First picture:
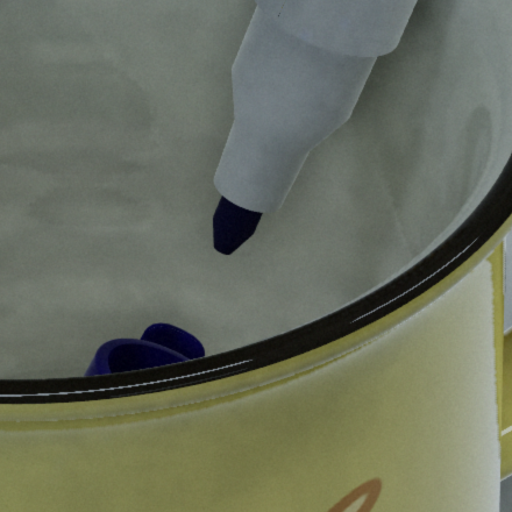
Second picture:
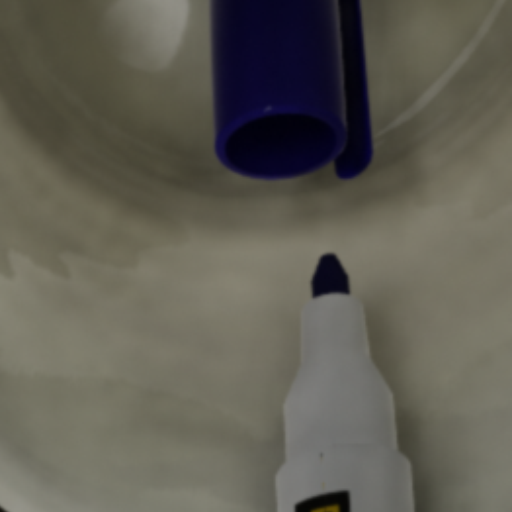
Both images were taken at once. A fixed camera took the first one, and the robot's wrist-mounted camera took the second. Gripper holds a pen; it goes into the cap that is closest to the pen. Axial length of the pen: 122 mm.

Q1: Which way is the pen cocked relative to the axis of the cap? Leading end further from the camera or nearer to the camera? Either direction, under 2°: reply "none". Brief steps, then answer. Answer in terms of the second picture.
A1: If it were straight, the pen would be seen about 63° from end-on
It's seen about 56° from end-on
Its back end leans 63 - 56 = 7° nearer to the camera, so its leading end points further from the camera
So: further
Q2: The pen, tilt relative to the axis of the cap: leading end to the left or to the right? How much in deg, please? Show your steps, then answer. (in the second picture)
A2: Leading end at (328, 254)
30 mm back along its center line: (343, 486)
If it were straight, that would be at (341, 499)
The difference has a component of 2.3 px to the right
At about 8.87 px/mm, that's 2.3 / 8.87 = 0.3 mm
Its back end leans asin(0.3 / 30) = 1° that way, so its leading end points to the left
So: 1° left
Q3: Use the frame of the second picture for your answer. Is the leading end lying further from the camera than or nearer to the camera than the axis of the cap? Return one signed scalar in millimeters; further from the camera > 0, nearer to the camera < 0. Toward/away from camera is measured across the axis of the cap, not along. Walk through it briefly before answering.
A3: The second picture: leading end at (328, 254), cap at (280, 145)
The first picture: leading end at (221, 252), cap at (167, 384)
Let g be the gap along the axis, d the offset away from the second picture's camera, and s the offset to the right in the second picture
s ≈ 4.9 mm
In the second picture it looks 12.4 mm out along the axis: 0.86 g + 0.51 d - 0.01 s = 12.4
In the first picture it looks -1.8 mm across the axis (right is positive): 0.72 d - 0.7 s = -1.8
Solving: g = 13.1 mm, d = 2.3 mm
So: 2.3
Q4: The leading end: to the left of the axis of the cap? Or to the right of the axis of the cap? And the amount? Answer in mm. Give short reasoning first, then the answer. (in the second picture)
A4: Leading end at (328, 254), cap at (280, 145)
Gap along the axis ≈ 13.1 mm
Pushed straight in, it lands at (322, 151)
Its miss has a component of 41.5 px to the right
Scale that way ≈ 8.5 px/mm
Offset = 41.5 / 8.5 = 4.9 mm
So: 4.9 mm right
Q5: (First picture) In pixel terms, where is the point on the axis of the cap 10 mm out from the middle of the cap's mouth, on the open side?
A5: (212, 305)
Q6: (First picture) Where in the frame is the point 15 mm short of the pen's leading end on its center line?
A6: (274, 128)
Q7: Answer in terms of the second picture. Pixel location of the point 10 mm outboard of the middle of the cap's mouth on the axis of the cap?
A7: (284, 224)
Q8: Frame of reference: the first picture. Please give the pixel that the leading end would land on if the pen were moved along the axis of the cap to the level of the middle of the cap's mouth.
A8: (163, 356)
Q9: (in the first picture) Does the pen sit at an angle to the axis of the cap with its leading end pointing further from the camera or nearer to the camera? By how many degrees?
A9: 4° further
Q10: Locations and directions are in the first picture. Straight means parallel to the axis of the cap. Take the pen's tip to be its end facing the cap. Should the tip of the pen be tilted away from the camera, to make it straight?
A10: No
